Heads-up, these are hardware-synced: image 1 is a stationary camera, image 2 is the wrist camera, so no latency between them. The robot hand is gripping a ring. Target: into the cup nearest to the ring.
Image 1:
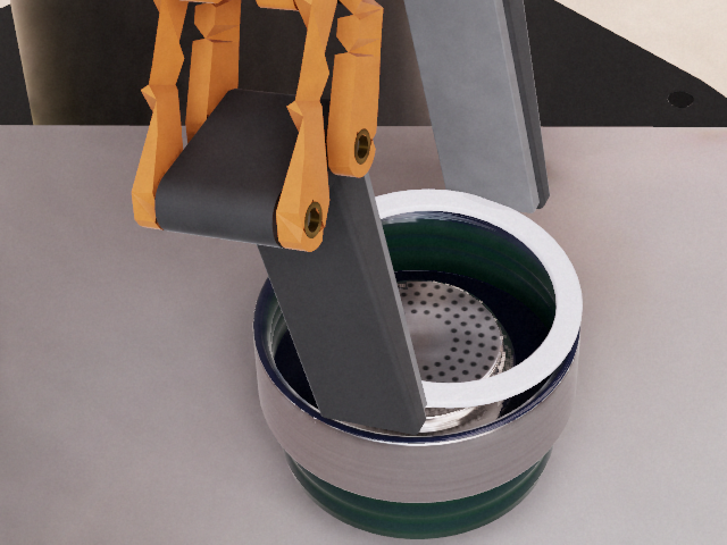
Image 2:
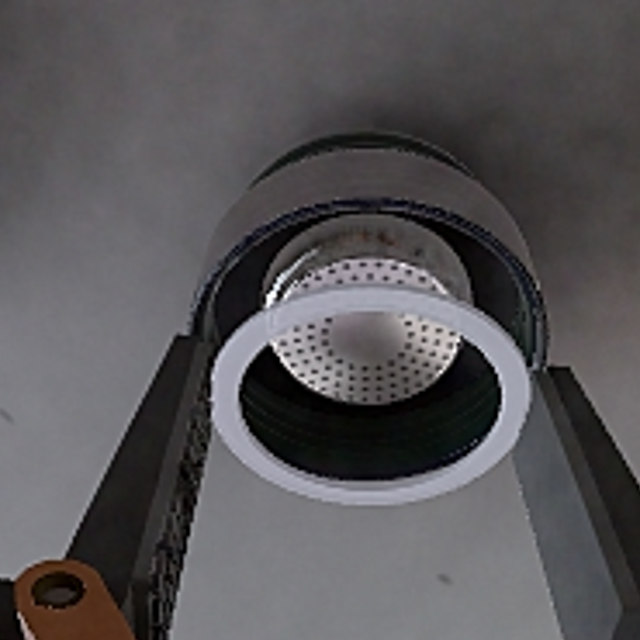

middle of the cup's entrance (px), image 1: (416, 317)
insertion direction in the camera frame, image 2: [0.02, -0.56, 0.83]
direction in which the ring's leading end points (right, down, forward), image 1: [-0.06, 0.67, 0.74]
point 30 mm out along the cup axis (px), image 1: (415, 211)
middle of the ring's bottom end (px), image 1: (438, 296)
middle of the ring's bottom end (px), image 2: (370, 403)
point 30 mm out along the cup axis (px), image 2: (371, 476)
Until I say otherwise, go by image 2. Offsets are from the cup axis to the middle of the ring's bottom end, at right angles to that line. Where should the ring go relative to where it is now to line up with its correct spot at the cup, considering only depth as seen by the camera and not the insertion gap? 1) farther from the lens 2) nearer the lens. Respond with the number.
2
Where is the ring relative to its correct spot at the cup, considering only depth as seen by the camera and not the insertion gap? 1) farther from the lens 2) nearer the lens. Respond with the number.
1
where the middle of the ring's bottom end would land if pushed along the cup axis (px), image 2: (369, 377)
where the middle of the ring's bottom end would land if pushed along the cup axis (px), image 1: (438, 321)
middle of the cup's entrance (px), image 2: (368, 358)
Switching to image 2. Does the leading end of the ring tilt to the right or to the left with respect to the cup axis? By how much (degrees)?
1.4° right
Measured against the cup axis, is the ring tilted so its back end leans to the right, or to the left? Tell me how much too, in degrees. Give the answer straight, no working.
1.4° left
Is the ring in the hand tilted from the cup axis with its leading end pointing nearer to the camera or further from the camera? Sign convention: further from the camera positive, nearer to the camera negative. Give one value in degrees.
-5.3
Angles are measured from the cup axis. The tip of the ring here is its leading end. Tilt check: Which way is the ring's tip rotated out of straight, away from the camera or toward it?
The tip is rotated 5.3° toward the camera.
